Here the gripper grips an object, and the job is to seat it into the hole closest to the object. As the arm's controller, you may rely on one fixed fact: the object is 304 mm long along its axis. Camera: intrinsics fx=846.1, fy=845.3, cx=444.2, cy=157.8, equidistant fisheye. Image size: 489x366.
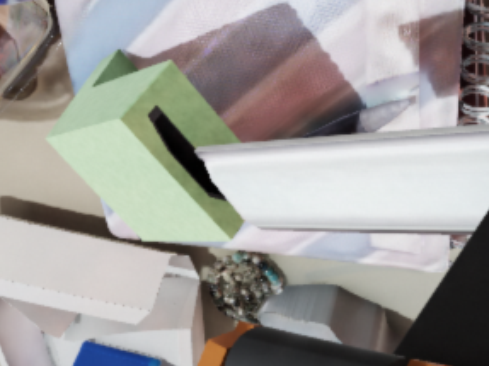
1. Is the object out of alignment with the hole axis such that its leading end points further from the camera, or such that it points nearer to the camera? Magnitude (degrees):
nearer, 5 degrees
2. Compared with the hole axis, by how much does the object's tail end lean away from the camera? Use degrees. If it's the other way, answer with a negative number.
+5
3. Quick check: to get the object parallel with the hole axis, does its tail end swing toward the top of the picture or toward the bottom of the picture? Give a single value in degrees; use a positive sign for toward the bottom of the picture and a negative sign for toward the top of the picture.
-2
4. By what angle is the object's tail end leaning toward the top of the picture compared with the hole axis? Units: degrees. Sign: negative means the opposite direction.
-2
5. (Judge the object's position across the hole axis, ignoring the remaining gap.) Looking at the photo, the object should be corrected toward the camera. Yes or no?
No
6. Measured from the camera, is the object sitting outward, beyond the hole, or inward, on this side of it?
Inward
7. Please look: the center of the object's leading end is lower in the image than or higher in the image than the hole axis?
lower
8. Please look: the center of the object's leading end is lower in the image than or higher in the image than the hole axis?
lower
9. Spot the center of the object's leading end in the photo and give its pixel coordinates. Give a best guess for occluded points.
x=228, y=192
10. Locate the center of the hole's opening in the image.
x=192, y=161
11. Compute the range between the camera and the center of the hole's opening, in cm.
25.3 cm
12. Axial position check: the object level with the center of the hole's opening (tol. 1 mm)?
no
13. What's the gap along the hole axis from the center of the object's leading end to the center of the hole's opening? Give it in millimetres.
28.5 mm
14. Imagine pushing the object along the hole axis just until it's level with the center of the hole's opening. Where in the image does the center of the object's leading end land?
x=175, y=197
